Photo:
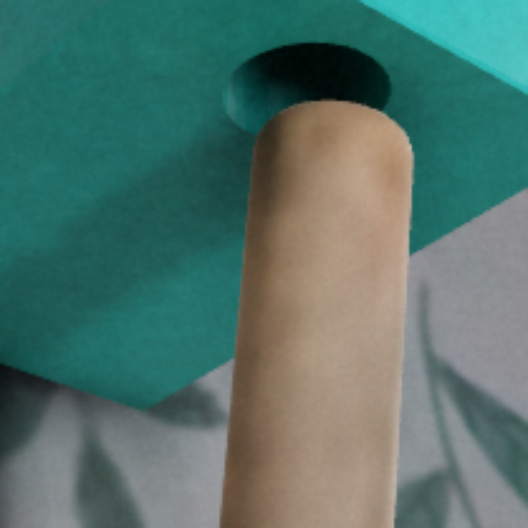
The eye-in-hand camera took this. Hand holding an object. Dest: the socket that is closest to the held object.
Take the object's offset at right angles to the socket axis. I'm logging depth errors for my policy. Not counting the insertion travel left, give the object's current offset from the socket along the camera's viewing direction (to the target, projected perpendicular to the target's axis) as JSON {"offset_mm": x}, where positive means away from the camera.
{"offset_mm": 2.5}
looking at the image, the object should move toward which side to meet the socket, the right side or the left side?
the left side
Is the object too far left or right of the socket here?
right
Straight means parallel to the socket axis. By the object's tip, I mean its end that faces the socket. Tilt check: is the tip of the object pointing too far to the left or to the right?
right
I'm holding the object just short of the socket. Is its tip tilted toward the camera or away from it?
Toward the camera.
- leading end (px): (335, 117)
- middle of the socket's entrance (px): (306, 94)
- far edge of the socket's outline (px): (311, 142)
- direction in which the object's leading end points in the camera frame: [0.07, -0.92, 0.38]
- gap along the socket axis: 1.3 mm
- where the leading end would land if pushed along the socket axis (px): (334, 107)
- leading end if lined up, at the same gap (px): (307, 105)
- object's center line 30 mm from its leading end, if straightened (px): (359, 387)
